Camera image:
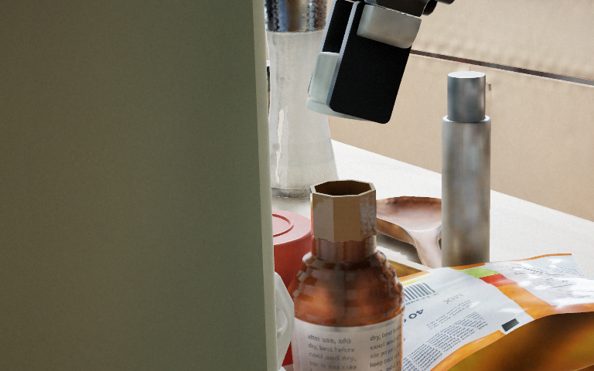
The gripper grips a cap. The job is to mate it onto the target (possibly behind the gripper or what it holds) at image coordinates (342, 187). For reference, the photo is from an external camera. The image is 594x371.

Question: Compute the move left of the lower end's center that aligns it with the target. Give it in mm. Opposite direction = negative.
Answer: 2
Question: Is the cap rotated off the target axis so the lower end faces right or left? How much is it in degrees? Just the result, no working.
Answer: 10 deg left
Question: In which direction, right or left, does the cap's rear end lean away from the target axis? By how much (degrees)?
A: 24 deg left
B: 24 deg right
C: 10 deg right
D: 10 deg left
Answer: C
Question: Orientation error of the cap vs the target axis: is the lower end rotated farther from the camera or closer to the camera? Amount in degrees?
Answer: 7 deg closer
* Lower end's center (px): (347, 114)
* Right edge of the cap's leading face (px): (388, 121)
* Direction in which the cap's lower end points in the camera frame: [-0.16, 0.98, 0.15]
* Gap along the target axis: 26 mm
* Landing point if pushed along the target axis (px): (348, 187)
